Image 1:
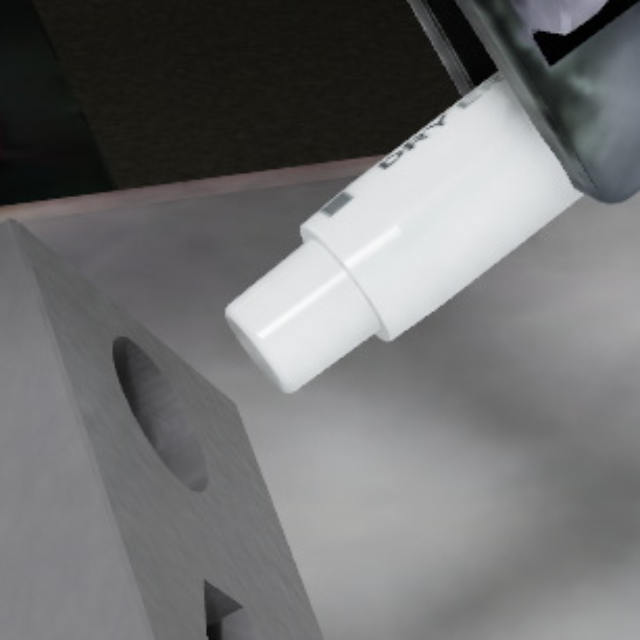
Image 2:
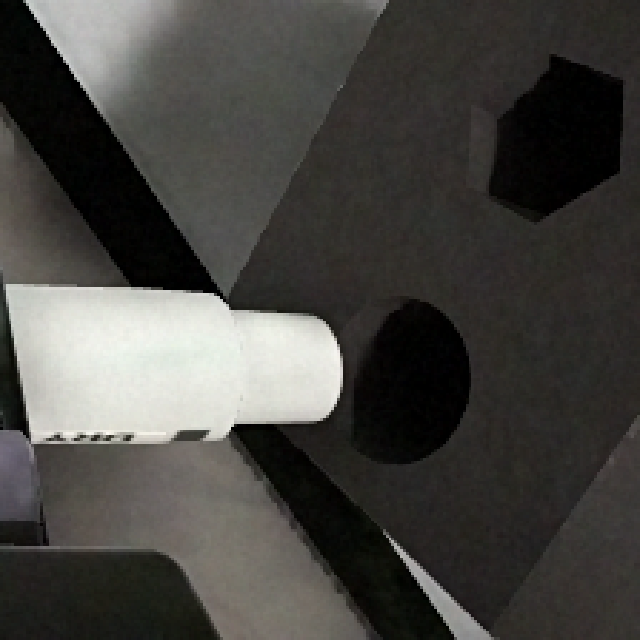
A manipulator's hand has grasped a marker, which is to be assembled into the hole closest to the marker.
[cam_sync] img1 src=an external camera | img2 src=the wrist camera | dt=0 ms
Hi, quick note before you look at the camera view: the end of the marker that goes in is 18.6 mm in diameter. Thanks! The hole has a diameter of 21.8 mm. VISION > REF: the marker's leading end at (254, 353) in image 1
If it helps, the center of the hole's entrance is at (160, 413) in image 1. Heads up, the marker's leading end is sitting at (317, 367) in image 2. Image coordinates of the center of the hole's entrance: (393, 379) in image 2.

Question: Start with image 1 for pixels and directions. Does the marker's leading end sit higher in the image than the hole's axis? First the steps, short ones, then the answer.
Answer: Leading end at (254, 353), hole at (160, 413)
Gap along the axis ≈ 14.1 mm
Pushed straight in, it lands at (157, 408)
Its miss has a component of 6.7 px toward the top of the picture
Scale that way ≈ 8.12 px/mm
Offset = 6.7 / 8.12 = 0.8 mm
Answer: yes

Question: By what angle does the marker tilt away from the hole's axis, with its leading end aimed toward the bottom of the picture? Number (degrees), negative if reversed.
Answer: 8

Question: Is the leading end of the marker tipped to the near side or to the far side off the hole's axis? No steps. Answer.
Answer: near side
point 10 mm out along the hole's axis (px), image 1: (229, 375)
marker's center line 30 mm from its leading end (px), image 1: (445, 205)
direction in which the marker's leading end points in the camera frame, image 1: [-0.79, 0.60, -0.09]
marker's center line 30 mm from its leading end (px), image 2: (85, 365)
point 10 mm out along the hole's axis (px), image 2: (339, 366)
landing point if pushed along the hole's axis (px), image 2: (393, 385)

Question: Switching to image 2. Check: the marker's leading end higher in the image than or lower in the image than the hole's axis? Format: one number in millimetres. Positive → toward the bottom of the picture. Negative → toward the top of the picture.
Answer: 0.8
